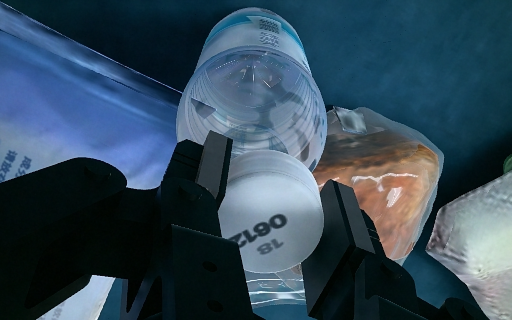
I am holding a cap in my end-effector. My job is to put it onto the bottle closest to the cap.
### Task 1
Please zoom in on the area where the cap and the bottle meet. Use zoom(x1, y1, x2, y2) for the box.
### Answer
zoom(150, 80, 370, 300)
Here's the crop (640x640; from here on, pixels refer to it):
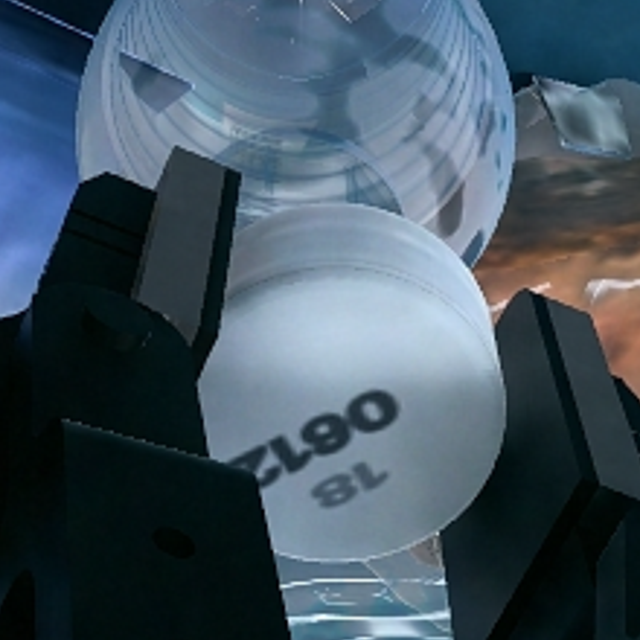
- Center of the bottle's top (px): (291, 293)
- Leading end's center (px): (333, 341)
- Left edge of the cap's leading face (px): (176, 341)
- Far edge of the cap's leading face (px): (333, 475)
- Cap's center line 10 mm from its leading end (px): (334, 392)
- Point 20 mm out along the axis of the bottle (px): (290, 385)
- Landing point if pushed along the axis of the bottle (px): (331, 267)
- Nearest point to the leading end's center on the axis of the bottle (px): (290, 369)
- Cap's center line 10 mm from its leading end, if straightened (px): (334, 392)
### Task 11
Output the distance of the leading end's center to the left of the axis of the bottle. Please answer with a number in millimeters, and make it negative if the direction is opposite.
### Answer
-4.2
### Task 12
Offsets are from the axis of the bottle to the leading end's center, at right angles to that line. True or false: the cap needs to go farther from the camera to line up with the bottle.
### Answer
True
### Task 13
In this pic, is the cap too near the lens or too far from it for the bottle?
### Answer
Too near
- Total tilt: 0.4°
